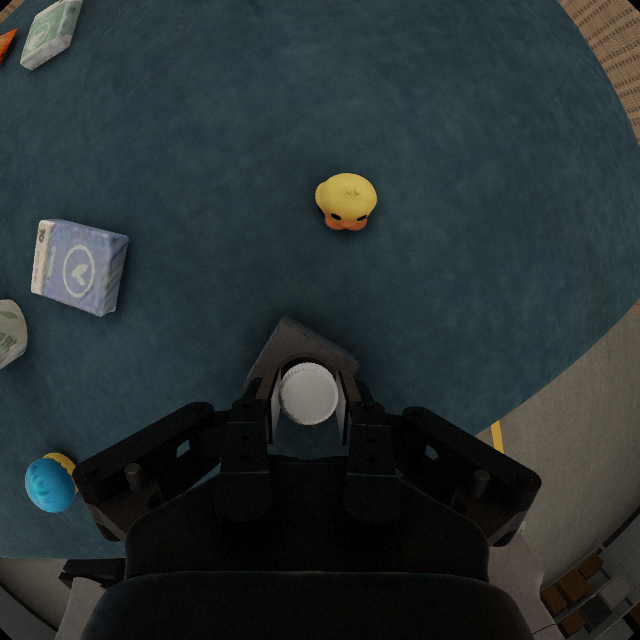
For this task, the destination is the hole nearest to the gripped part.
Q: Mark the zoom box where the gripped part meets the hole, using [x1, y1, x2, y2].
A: [260, 350, 360, 450]
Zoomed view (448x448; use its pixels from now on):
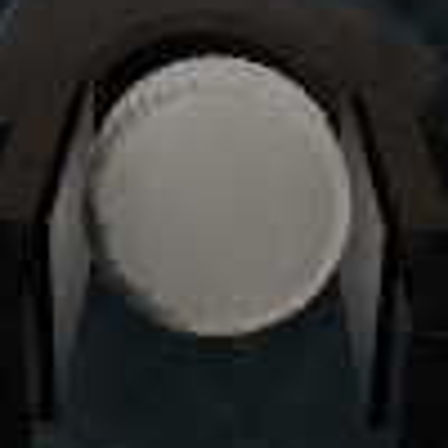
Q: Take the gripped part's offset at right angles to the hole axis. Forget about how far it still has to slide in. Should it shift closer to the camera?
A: No
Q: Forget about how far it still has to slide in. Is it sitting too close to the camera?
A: Yes
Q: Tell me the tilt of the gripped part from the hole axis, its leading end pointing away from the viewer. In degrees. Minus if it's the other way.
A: 13
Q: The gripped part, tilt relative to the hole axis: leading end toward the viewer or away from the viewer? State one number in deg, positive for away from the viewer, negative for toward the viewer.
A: 13
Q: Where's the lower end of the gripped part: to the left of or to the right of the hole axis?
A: right
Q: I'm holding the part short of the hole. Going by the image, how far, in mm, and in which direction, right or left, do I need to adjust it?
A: 1.5 mm, left
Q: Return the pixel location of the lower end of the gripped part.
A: x=216, y=179
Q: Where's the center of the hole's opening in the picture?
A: x=201, y=144
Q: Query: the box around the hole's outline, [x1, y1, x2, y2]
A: [82, 31, 320, 250]
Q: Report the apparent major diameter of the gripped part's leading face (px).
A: 252 px
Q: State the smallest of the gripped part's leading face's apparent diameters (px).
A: 244 px
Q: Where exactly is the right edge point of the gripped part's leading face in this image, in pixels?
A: x=342, y=170
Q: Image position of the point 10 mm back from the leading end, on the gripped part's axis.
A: x=216, y=197
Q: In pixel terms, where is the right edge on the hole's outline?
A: x=320, y=135
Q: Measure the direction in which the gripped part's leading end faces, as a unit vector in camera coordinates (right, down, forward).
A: [-0.04, 0.03, 1.00]
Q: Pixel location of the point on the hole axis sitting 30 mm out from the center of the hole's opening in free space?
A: x=208, y=251
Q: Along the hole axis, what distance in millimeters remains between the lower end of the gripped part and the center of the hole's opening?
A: 14.5 mm
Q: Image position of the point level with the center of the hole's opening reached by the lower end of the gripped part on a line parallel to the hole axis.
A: x=212, y=133
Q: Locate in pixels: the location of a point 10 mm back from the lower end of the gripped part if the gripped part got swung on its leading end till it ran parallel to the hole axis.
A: x=219, y=216
